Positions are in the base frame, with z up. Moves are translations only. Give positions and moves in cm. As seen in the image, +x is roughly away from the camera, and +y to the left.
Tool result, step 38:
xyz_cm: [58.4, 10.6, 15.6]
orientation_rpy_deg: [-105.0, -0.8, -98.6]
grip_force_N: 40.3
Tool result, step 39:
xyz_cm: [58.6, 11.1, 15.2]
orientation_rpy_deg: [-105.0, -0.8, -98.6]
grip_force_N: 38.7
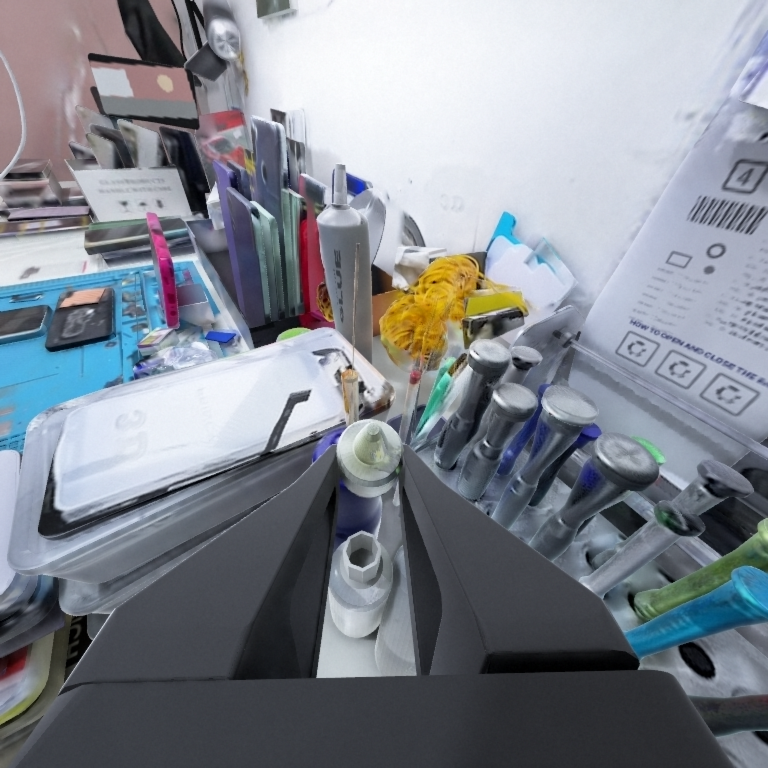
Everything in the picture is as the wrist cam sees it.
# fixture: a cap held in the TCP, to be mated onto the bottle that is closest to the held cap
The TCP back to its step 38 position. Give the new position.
[58.4, 10.6, 15.6]
